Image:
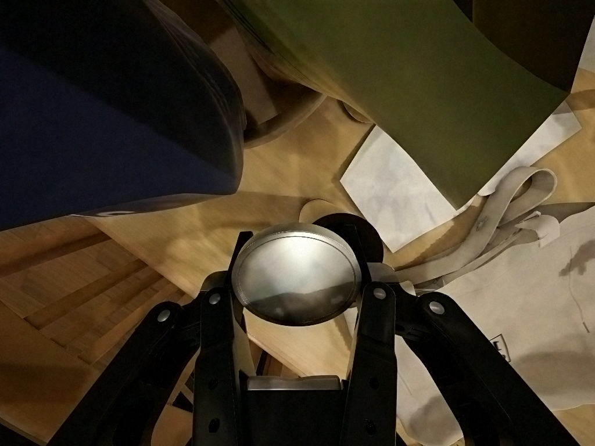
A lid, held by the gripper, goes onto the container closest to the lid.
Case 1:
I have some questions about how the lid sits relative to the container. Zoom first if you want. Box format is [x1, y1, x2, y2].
[190, 130, 450, 390]
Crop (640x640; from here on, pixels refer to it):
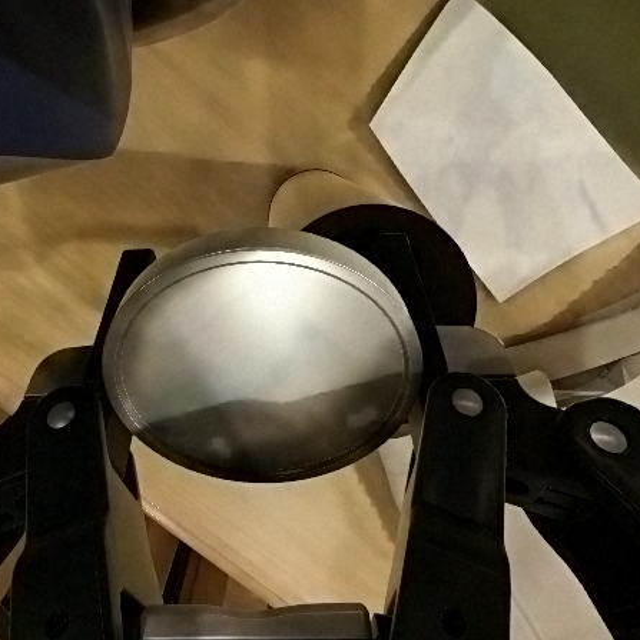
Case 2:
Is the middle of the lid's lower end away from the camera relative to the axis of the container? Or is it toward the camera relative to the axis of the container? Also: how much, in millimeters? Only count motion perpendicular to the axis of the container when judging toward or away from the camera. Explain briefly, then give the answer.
Leading end at (262, 356), container at (369, 309)
Gap along the axis ≈ 31.2 mm
Pushed straight on, it lands at (265, 302)
Its miss has a component of 32.1 px toward the camera
Scale that way ≈ 3.75 px/mm
Offset = 32.1 / 3.75 = 8.6 mm
Answer: Toward, 8.6 mm
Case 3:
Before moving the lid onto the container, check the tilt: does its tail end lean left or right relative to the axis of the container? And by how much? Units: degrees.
Left, 4°
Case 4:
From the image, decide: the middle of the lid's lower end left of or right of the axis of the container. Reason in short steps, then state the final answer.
Leading end at (262, 356), container at (369, 309)
Gap along the axis ≈ 31.2 mm
Pushed straight on, it lands at (265, 302)
Its miss has a component of 98.6 px left
Scale that way ≈ 3.94 px/mm
Offset = 98.6 / 3.94 = 25.0 mm
Answer: Left
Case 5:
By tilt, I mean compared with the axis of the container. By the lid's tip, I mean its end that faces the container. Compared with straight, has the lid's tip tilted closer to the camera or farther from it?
Closer to the camera.
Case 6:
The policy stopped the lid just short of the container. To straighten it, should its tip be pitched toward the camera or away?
Its tip should be pitched away from the camera.
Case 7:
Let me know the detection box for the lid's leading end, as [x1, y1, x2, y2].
[114, 226, 412, 453]
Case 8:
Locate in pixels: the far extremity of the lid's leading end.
(299, 450)
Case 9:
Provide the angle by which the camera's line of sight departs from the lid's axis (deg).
43°
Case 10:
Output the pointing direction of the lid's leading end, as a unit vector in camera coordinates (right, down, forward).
[0.01, -0.47, 0.88]
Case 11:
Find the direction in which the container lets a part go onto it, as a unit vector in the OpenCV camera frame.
[0.02, -0.17, 0.98]
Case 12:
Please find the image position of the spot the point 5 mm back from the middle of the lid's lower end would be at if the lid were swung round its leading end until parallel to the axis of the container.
(261, 369)
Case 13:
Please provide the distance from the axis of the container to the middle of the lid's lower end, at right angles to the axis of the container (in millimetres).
26.5 mm
